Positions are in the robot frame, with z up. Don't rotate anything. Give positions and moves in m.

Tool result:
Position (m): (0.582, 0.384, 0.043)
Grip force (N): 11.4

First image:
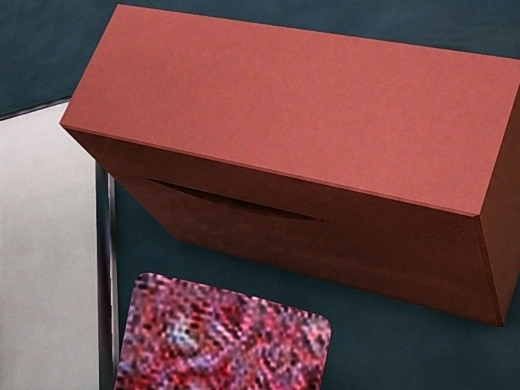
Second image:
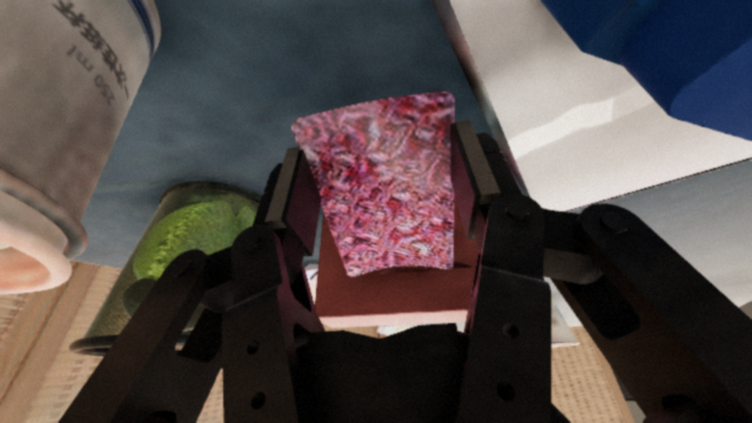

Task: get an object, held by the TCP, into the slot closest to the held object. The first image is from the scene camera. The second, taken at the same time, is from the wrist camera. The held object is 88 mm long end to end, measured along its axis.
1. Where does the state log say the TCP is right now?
(0.582, 0.384, 0.043)

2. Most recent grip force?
11.4 N

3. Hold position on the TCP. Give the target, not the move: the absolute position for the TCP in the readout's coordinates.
(0.582, 0.384, 0.043)
